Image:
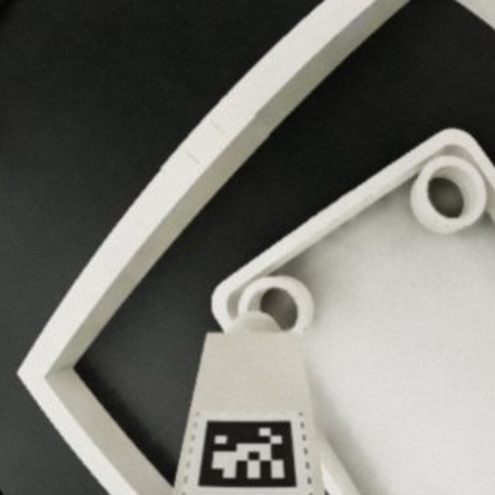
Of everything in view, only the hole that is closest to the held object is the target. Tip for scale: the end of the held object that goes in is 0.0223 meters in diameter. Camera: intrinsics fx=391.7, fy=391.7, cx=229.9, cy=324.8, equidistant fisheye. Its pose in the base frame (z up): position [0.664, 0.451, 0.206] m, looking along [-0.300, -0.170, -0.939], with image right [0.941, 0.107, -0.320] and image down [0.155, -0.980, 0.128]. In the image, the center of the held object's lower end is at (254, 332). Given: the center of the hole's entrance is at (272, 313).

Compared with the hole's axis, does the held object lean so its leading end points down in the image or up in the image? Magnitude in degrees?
up, 21°

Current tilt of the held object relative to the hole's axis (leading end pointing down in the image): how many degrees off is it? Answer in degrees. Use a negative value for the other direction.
-21

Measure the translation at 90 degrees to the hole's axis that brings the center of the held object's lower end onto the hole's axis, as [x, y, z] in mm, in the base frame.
[1.1, 5.3, 0.0]

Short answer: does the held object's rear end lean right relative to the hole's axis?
yes

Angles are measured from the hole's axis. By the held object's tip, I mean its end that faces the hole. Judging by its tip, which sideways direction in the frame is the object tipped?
Left

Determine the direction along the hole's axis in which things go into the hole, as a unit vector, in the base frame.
[0.00, 0.00, -1.00]

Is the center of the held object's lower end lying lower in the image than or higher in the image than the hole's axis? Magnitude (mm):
lower, 5 mm

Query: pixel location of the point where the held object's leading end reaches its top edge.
(254, 309)

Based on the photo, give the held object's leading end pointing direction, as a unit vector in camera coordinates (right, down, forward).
[0.06, -0.48, 0.87]

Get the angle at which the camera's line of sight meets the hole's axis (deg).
14°

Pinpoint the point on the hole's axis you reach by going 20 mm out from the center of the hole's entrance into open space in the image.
(261, 318)

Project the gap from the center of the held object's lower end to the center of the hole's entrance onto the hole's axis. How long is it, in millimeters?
Unclear when looking along the axis: about 13 to 32 mm. A look from the side would help.

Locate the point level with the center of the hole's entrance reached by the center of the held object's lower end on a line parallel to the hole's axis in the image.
(268, 324)

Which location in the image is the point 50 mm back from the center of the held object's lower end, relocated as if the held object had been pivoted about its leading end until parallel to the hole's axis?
(206, 358)

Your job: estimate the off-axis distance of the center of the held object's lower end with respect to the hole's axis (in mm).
5 mm
